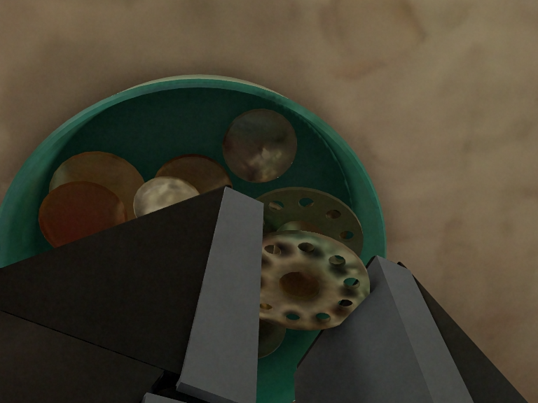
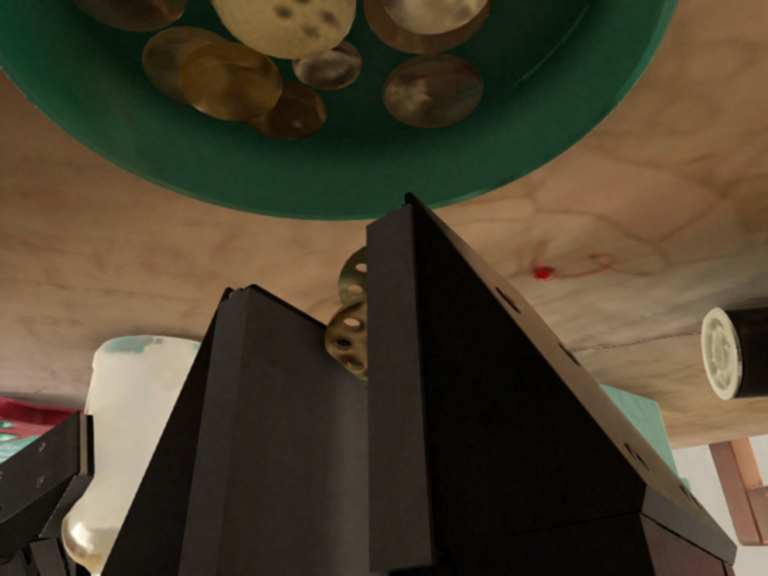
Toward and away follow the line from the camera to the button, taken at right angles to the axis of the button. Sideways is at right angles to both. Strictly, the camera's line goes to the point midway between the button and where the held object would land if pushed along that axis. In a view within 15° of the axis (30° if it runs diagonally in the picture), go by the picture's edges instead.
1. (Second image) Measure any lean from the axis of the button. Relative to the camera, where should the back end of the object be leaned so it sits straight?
Away from the camera

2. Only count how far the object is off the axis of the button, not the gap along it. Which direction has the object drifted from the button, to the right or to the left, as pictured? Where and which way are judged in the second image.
It has drifted to the left.

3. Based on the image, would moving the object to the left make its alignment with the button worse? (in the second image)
Yes

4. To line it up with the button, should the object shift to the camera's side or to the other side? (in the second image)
the other side

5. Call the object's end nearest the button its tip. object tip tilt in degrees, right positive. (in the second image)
6.4

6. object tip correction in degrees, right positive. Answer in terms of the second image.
-6.4
